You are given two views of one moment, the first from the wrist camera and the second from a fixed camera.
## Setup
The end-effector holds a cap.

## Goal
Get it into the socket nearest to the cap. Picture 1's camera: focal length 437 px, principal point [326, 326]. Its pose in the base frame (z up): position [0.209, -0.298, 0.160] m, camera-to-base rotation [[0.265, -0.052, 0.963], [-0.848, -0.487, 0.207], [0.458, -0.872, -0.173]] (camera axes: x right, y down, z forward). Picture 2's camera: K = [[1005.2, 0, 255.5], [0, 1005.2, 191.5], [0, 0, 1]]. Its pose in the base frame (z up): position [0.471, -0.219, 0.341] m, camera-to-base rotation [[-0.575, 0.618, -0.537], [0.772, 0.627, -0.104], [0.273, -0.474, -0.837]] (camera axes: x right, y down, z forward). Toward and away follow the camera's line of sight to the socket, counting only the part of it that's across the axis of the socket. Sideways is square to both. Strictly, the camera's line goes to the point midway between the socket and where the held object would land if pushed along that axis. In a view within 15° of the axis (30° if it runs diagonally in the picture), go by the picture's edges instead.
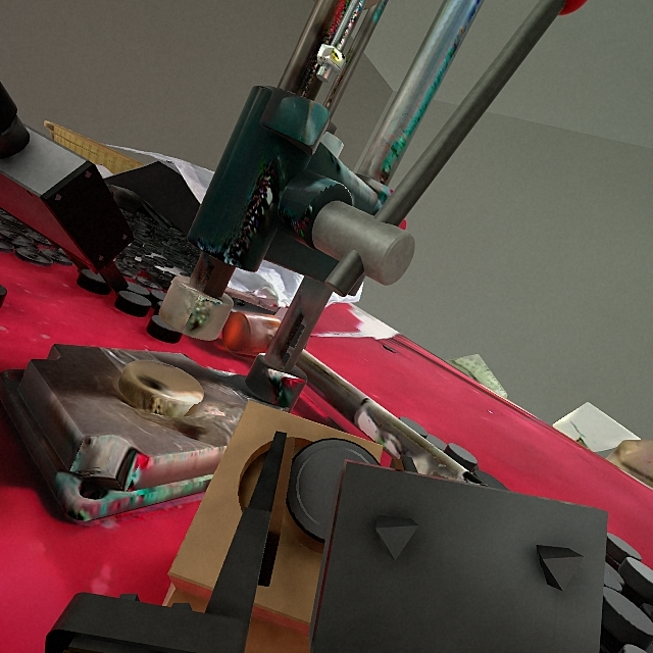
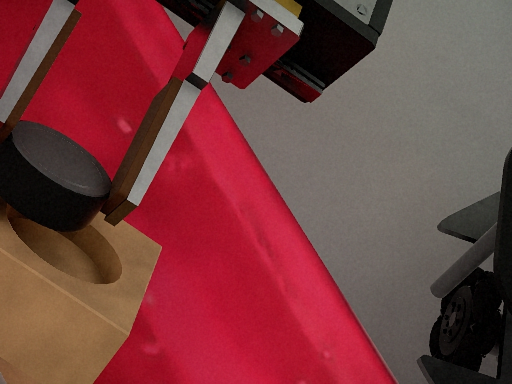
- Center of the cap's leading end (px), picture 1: [330, 501]
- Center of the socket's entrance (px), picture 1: [292, 487]
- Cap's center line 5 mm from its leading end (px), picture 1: [332, 496]
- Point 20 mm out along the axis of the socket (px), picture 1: [299, 466]
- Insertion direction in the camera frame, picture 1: [-0.17, 0.62, 0.76]
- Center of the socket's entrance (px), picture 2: [65, 238]
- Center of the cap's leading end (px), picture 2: [36, 194]
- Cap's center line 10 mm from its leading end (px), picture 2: [55, 168]
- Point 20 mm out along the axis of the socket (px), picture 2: [103, 186]
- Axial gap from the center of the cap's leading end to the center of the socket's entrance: 5 mm
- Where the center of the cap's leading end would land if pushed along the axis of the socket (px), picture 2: [26, 208]
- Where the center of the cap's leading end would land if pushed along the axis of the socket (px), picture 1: [327, 506]

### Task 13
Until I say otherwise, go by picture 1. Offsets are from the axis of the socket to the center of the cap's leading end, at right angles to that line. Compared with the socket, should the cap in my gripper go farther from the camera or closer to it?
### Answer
It should go farther from the camera.

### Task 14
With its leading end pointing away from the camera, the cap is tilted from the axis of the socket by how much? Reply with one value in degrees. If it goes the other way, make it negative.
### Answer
-0.7

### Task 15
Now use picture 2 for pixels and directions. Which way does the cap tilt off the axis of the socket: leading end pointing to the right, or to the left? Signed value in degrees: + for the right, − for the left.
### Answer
-0.6

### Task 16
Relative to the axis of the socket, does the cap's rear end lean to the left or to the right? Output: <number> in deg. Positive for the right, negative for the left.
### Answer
+0.6
